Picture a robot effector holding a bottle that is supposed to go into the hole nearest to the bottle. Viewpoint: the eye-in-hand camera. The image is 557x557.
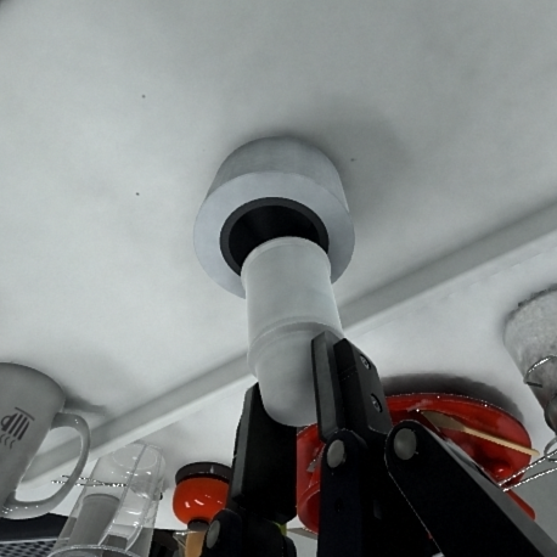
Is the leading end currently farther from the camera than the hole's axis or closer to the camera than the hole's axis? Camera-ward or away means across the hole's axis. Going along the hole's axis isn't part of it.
Farther

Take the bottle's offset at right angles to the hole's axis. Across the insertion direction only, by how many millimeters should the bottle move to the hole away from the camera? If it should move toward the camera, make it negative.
-11.2 mm

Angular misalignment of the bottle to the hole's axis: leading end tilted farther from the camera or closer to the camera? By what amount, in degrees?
Closer, 1 deg

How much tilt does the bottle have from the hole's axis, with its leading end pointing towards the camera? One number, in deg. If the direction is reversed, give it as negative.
1

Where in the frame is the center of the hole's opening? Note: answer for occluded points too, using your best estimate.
[274, 245]

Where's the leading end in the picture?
[286, 272]

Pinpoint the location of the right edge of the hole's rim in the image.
[320, 247]

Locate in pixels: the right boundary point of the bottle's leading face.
[329, 270]

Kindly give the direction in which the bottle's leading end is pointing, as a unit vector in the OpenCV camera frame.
[-0.13, -0.49, 0.86]

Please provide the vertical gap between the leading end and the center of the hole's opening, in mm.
7.9 mm

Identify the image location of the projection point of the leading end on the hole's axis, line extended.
[273, 254]

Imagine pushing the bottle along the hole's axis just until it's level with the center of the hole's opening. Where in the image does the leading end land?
[286, 262]
